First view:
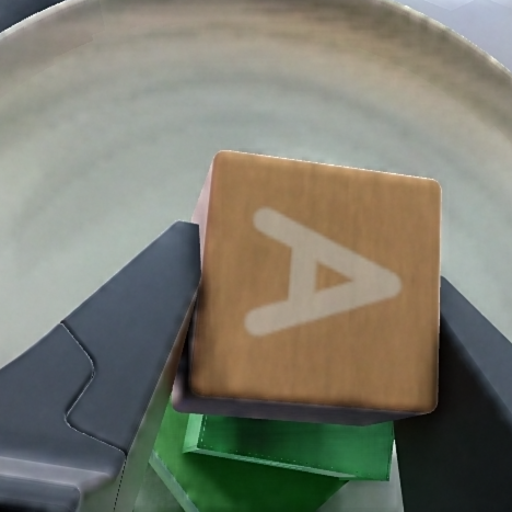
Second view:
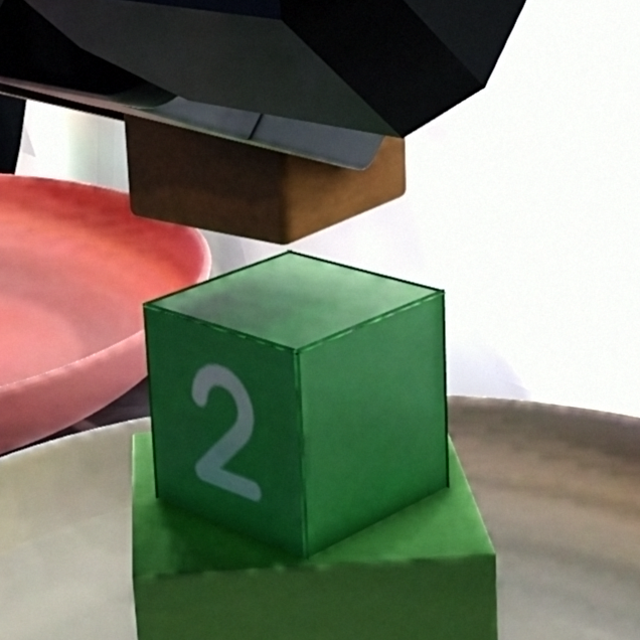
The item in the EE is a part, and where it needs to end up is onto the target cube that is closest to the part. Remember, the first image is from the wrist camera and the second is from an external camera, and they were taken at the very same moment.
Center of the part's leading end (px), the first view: (279, 319)
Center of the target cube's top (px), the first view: (310, 365)
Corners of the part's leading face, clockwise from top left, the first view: (191, 212), (377, 235), (369, 427), (169, 412)
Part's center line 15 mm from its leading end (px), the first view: (301, 300)
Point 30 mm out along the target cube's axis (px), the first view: (362, 338)
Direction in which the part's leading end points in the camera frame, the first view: [-0.25, 0.29, 0.92]
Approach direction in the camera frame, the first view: [-0.25, 0.29, 0.93]
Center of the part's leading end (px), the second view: (268, 207)
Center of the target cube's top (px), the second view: (292, 298)
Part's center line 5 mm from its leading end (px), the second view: (267, 173)
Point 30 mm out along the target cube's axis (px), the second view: (283, 91)
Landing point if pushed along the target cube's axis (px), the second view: (272, 280)
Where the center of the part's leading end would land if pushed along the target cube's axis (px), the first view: (266, 330)
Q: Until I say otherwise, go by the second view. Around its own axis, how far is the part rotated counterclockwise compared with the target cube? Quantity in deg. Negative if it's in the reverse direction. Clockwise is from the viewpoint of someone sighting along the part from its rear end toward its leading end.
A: 6
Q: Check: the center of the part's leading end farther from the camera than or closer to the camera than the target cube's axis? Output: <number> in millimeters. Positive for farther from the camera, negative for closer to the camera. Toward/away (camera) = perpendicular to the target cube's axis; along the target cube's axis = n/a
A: 8.5
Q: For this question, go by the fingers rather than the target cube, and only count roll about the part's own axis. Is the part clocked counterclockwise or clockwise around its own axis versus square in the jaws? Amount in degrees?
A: 5° counterclockwise
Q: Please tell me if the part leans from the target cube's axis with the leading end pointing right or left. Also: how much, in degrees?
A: 0°
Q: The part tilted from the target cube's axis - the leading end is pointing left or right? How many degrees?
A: 0°
